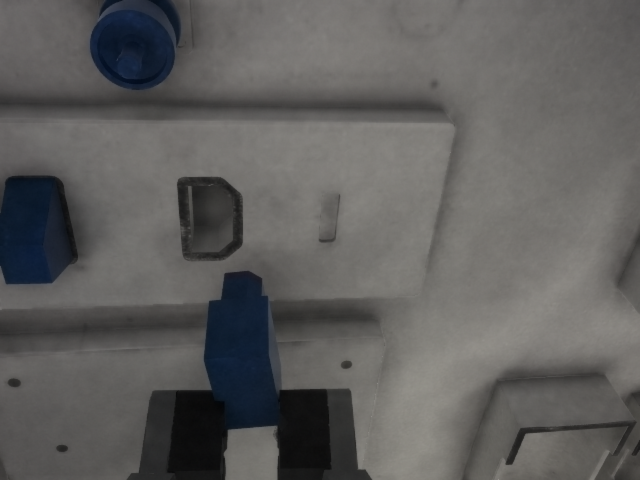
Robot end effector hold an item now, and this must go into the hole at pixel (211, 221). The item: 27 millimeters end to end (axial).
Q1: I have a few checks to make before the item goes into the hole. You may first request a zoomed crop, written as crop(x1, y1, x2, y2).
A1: crop(60, 100, 420, 460)
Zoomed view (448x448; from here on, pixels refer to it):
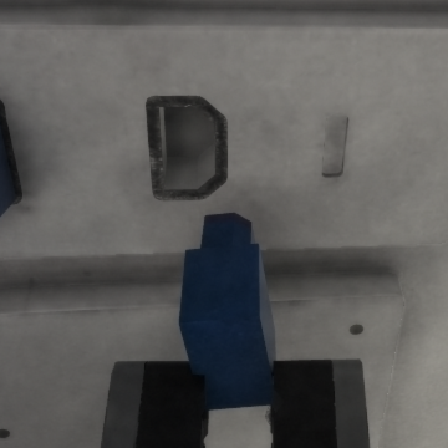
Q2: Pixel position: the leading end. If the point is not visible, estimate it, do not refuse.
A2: (234, 250)
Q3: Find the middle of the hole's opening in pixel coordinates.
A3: (188, 150)
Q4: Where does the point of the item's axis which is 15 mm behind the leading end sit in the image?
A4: (230, 309)
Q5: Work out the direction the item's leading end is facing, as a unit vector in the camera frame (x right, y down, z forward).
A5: [-0.04, -0.59, 0.81]
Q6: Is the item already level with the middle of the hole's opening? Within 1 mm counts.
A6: no
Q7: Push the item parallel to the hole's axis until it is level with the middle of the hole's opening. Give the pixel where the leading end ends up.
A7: (232, 205)
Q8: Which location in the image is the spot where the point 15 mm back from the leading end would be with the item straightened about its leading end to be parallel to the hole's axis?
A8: (238, 308)
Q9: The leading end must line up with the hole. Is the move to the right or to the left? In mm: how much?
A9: 8.2 mm left
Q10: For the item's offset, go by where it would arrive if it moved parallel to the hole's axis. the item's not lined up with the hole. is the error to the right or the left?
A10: to the right
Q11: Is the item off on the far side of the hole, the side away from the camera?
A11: Yes
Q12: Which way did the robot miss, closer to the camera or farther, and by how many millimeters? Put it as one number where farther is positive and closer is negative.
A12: +13.3 mm
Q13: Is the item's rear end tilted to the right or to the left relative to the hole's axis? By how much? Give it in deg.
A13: 4.9 deg left
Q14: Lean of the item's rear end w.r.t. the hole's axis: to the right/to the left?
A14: left
